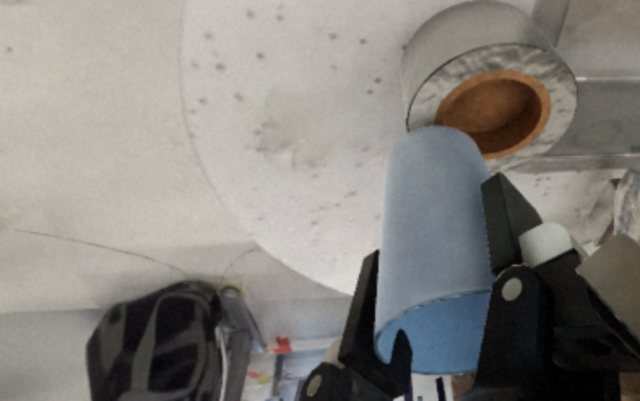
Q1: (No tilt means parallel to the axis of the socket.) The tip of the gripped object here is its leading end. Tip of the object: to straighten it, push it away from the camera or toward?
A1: Toward

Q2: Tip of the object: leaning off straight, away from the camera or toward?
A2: Away

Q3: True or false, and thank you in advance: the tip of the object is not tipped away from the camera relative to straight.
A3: False

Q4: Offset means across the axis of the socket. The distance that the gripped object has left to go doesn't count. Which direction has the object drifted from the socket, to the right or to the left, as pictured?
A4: It has drifted to the left.

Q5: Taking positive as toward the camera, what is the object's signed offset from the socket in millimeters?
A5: -3.1 mm

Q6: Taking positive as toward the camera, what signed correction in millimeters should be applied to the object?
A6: +3.1 mm

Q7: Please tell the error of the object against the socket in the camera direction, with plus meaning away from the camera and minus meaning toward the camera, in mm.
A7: +3.1 mm
